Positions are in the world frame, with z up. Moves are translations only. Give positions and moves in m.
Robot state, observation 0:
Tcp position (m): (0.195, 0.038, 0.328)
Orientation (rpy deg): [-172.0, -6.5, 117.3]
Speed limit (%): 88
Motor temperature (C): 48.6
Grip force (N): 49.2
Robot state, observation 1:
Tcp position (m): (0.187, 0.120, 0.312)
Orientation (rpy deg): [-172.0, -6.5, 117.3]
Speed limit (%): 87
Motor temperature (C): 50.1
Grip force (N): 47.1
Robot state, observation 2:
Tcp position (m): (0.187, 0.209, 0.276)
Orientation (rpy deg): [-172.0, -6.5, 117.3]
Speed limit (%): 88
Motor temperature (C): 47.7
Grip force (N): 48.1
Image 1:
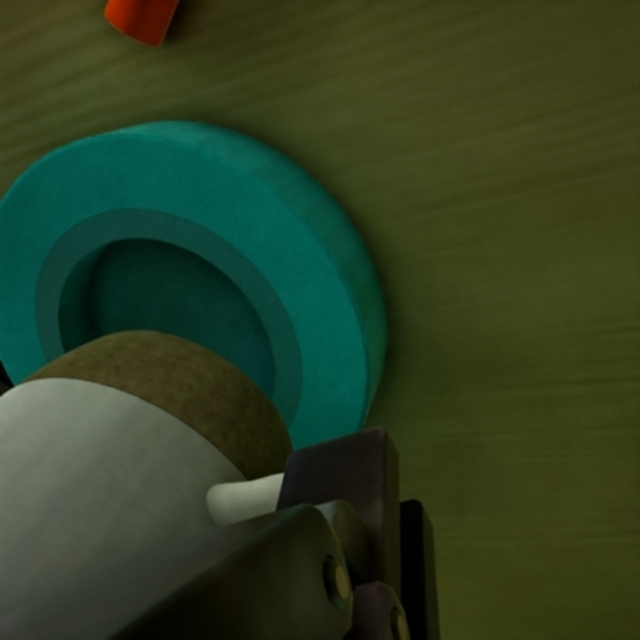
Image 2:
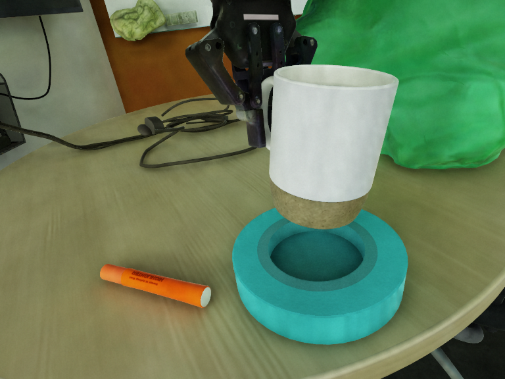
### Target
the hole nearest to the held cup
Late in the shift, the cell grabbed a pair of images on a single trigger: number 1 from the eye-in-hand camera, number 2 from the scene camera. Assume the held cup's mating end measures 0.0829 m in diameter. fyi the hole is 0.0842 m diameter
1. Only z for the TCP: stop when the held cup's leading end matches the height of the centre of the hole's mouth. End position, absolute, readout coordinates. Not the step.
(0.187, 0.209, 0.248)
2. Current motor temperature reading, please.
47.7 C
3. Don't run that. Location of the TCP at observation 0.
(0.195, 0.038, 0.328)
